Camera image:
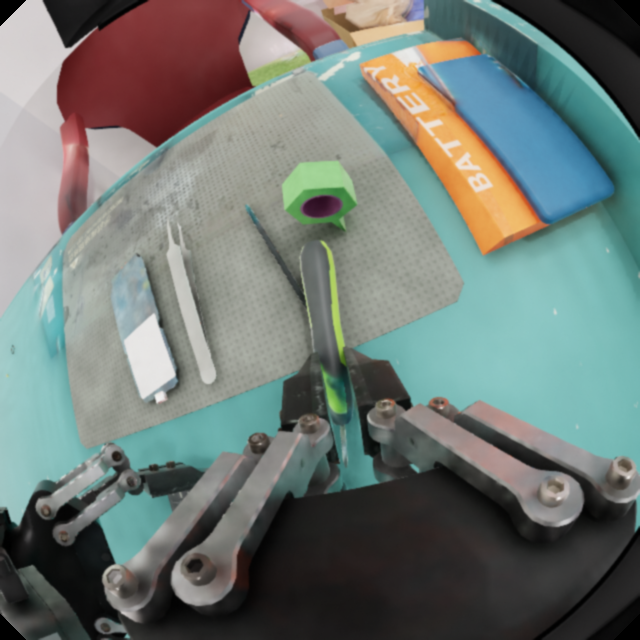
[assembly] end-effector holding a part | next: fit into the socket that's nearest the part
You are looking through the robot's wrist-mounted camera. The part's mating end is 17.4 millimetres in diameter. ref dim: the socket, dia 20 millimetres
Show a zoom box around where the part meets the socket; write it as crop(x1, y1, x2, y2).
crop(230, 110, 460, 340)
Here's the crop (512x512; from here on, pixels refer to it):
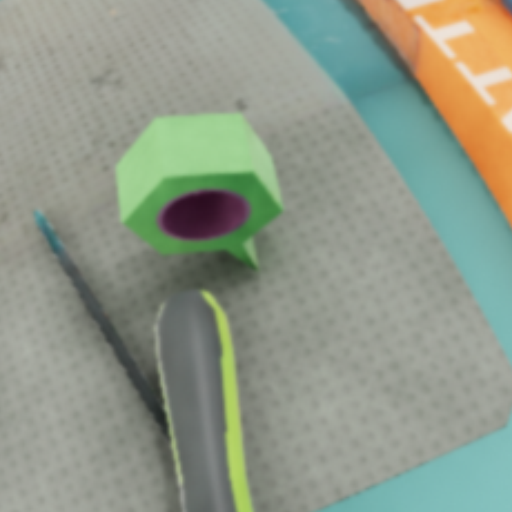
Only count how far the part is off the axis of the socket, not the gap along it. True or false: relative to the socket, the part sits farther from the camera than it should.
True
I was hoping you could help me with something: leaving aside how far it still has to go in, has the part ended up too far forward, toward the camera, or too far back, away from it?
back
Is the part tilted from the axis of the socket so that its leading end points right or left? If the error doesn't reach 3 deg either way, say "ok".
ok
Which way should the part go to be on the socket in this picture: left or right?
right
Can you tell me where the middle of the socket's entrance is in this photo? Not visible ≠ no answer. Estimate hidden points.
x=204, y=216
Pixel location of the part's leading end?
x=187, y=298
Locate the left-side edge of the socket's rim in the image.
x=161, y=222
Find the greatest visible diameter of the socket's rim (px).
86
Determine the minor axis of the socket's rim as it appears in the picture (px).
46
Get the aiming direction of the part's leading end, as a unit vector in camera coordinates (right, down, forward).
[-0.14, -0.97, 0.20]
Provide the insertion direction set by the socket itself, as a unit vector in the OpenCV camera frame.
[-0.13, -0.97, 0.21]
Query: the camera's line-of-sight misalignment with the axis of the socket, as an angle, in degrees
57
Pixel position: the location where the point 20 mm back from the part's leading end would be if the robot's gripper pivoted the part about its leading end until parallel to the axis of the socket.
x=198, y=375
